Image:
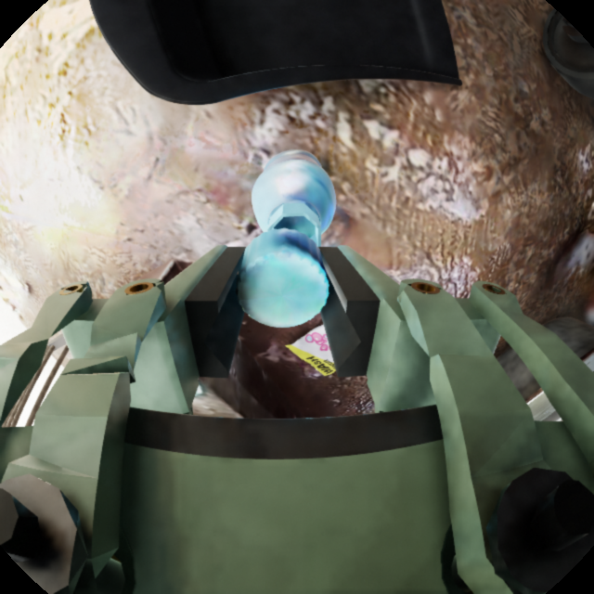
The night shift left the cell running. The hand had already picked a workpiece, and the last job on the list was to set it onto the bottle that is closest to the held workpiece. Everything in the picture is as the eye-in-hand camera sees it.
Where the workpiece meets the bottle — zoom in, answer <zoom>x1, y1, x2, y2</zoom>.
<zoom>220, 200, 360, 340</zoom>
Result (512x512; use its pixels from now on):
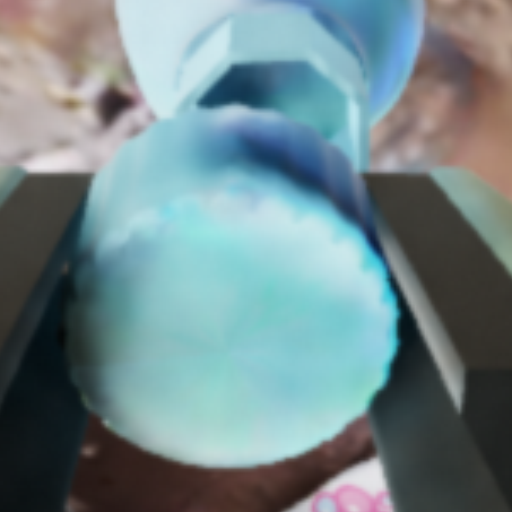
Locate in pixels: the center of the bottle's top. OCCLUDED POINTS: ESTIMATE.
[273, 141]
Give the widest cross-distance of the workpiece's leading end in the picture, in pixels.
298 px
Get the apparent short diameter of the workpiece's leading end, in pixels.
257 px
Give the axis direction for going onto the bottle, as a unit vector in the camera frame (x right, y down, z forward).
[-0.02, -0.60, 0.80]
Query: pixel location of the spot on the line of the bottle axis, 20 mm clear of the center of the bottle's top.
[276, 216]
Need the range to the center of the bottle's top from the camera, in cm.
12.6 cm
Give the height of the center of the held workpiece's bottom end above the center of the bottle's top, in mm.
25 mm
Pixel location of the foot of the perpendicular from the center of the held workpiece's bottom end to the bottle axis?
[277, 239]
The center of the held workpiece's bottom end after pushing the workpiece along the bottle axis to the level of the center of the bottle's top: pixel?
[233, 142]
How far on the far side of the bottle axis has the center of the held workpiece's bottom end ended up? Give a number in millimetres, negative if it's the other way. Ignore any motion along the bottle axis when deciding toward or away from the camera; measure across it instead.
0
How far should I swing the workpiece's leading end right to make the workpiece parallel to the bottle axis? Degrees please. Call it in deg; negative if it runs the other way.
1
